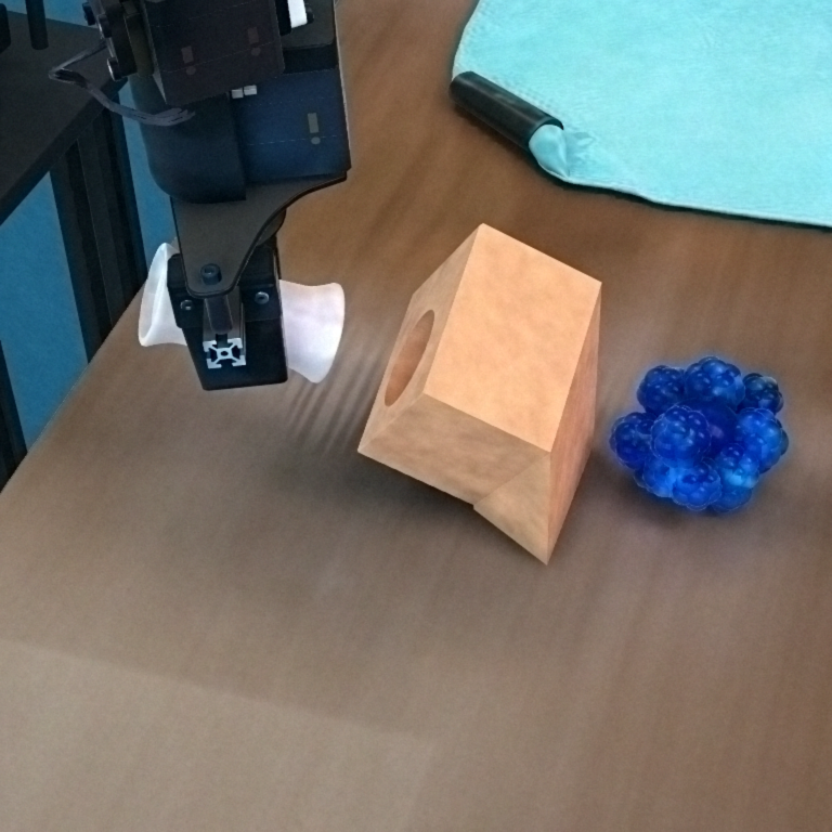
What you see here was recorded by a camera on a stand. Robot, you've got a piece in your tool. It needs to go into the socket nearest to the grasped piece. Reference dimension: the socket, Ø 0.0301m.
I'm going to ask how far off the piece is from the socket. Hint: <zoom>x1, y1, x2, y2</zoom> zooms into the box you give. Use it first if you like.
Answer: <zoom>40, 130, 520, 610</zoom>
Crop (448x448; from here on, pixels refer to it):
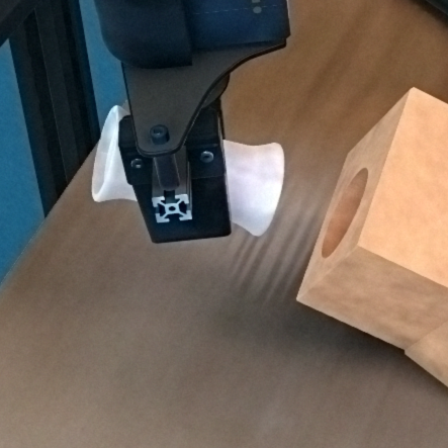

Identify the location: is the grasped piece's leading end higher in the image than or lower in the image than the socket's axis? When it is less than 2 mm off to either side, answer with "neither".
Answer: lower

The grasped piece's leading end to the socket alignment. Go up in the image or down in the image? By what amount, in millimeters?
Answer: 4 mm up

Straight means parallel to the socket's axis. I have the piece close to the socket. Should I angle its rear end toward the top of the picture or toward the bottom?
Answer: Top

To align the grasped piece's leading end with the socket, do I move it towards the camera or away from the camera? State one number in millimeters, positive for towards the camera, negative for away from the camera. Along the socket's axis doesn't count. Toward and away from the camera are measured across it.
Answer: 20

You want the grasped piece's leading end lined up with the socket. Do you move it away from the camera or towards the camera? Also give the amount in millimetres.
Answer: 20 mm towards

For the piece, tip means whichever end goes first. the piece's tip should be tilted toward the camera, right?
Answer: yes

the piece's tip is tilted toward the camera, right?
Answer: no
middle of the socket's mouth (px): [344, 212]
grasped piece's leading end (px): [268, 190]
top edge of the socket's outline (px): [365, 167]
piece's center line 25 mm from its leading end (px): [191, 172]
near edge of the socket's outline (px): [354, 217]
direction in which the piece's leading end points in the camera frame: [0.93, 0.20, 0.32]

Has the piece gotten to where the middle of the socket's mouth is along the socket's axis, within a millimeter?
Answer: no
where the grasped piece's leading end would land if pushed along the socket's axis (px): [328, 218]
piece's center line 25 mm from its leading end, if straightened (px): [195, 155]
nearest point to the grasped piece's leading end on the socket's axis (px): [282, 183]
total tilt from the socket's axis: 14°
